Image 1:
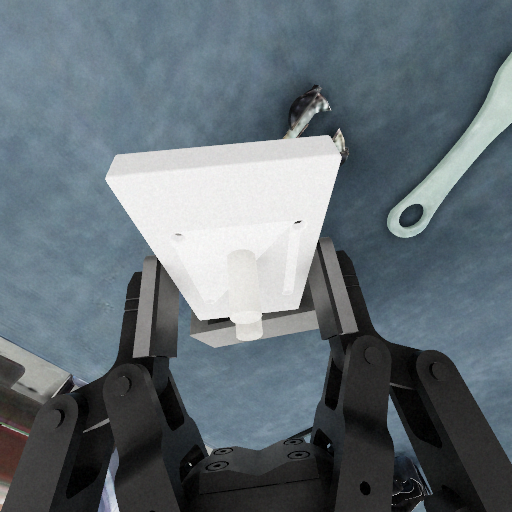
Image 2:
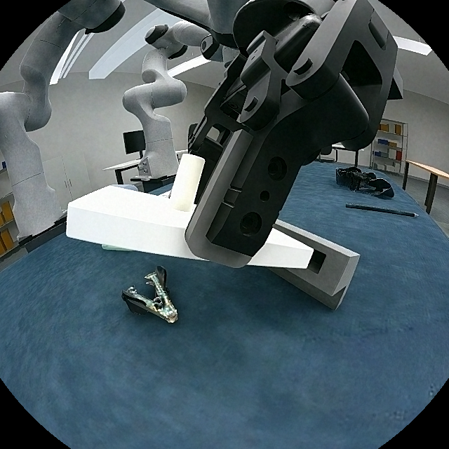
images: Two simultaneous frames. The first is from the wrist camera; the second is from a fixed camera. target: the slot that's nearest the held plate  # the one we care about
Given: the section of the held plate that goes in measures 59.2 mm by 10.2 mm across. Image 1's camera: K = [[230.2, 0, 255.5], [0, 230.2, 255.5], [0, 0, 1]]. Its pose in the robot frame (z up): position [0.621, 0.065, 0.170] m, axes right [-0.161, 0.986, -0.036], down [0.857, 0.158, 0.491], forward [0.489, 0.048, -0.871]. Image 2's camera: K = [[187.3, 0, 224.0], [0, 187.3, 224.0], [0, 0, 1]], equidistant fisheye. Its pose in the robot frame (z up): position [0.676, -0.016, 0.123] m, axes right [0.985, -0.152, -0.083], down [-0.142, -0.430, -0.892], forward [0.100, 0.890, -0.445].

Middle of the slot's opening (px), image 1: (251, 306)
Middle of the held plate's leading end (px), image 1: (248, 306)
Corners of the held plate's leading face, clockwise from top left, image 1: (200, 304), (295, 293), (298, 309), (199, 320)
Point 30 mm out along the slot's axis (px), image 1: (235, 287)
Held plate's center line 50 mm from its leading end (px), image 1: (241, 260)
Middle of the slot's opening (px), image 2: (281, 243)
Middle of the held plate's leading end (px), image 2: (276, 238)
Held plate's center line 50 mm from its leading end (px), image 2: (195, 223)
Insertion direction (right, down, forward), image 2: [0.76, 0.11, 0.63]
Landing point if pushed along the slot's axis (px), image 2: (282, 239)
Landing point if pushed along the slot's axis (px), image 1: (252, 311)
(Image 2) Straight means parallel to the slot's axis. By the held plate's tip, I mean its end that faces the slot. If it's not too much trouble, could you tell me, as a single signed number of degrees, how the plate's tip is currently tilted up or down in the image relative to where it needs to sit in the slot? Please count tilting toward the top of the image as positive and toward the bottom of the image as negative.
-4.0°
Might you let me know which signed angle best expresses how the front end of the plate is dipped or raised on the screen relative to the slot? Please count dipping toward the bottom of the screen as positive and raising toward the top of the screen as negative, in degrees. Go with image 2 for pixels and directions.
+4.0°
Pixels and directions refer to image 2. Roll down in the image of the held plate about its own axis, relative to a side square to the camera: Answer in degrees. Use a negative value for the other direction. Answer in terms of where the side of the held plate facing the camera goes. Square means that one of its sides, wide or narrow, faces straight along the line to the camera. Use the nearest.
12.9
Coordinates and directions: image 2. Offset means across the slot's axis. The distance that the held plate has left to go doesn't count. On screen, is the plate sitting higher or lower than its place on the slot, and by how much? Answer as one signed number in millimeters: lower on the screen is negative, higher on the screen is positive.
+2.7 mm
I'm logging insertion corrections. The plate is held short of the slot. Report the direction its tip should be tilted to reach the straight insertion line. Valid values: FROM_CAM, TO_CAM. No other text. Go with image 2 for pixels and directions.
FROM_CAM
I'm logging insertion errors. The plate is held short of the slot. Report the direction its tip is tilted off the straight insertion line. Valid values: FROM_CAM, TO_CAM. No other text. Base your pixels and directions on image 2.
TO_CAM
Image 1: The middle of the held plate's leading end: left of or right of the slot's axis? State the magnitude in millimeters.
Right, 0.4 mm
